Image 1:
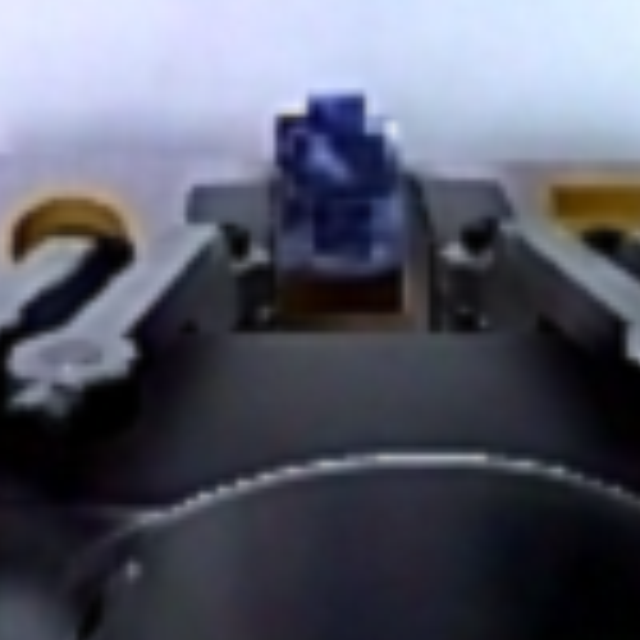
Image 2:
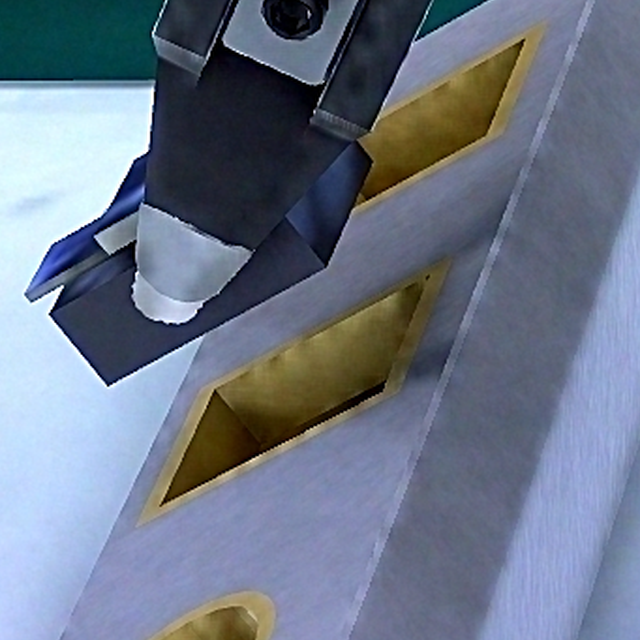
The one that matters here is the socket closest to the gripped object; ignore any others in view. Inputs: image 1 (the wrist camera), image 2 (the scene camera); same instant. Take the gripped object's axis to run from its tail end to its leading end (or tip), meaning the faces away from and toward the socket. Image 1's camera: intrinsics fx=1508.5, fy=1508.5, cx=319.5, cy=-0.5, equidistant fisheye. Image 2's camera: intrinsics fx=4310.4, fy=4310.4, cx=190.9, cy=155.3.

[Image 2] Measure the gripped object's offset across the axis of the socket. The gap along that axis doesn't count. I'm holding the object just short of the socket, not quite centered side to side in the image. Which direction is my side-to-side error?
Rightward.
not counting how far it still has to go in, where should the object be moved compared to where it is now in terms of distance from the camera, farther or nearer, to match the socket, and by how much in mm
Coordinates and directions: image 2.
farther, 4 mm
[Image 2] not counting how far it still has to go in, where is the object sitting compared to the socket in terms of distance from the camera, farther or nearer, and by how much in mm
nearer, 4 mm
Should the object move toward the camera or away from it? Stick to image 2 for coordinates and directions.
away
